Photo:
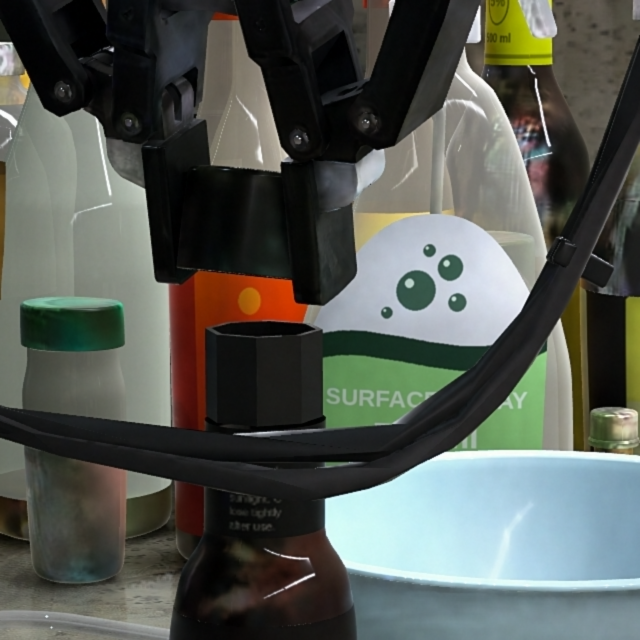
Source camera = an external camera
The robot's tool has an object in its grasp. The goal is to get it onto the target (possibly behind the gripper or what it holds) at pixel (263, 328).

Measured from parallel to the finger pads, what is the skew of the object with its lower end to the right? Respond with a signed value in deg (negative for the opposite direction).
+1
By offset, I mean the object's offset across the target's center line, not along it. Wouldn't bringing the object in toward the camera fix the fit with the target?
Yes
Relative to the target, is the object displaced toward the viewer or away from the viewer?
Away from the viewer
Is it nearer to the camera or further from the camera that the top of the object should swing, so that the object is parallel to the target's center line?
Nearer
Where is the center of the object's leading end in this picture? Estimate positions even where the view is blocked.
(244, 275)
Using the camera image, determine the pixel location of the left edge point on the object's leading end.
(175, 267)
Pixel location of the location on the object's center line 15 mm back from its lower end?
(251, 215)
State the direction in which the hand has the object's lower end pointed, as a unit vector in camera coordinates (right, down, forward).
[-0.11, 0.99, 0.01]
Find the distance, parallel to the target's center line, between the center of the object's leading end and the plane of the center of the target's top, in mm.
12 mm
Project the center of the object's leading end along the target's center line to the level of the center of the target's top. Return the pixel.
(245, 325)
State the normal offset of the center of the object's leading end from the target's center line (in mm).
7
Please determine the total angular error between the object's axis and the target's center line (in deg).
10
